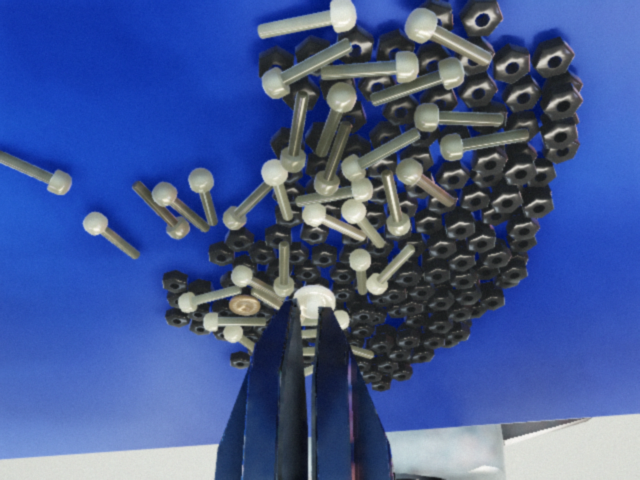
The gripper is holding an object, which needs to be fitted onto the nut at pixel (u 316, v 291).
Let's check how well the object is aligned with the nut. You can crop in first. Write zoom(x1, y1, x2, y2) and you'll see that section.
zoom(230, 160, 410, 340)
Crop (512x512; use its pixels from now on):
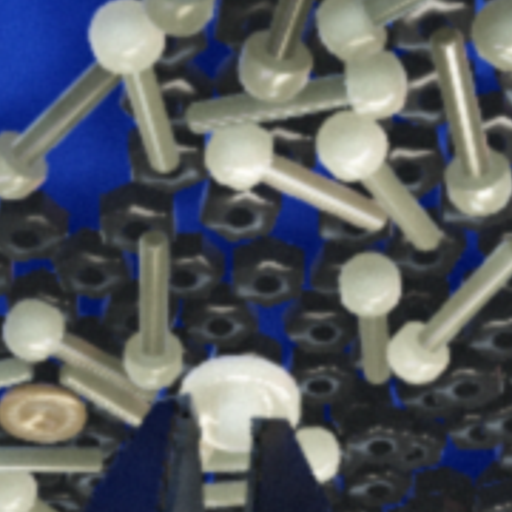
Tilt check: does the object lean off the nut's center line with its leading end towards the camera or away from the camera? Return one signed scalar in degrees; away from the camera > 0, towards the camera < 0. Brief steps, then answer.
If it were straight, the object would be seen about 54° from end-on
It's seen about 46° from end-on
Its tail end leans 54 - 46 = 8° towards the camera, so its leading end points away from the camera
Answer: 8
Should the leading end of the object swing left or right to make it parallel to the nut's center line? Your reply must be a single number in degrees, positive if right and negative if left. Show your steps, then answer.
Leading end at (239, 398)
10 mm back along its center line: (235, 477)
If it were straight, that would be at (239, 487)
The difference has a component of 3.8 px left
At about 10.92 px/mm, that's 3.8 / 10.92 = 0.3 mm
Its tail end leans asin(0.3 / 10) = 2° that way, so its leading end points right
Answer: -2
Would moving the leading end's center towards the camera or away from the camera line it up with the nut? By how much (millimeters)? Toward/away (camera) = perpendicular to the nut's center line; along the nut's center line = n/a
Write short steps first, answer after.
Leading end at (239, 398), nut at (245, 373)
Gap along the axis ≈ 16.7 mm
Pushed straight on, it lands at (240, 267)
Its miss has a component of 106.3 px towards the camera
Scale that way ≈ 5.88 px/mm
Offset = 106.3 / 5.88 = 18.1 mm
Answer: 18.1 mm away
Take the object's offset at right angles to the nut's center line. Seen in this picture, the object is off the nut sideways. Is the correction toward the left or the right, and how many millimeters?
Toward the right, 0.6 mm
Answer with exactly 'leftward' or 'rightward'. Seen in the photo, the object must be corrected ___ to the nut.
rightward
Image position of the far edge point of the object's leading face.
(239, 440)
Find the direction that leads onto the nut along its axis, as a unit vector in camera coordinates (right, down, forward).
[0.00, -0.74, 0.67]
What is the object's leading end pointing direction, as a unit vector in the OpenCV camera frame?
[0.03, -0.64, 0.77]
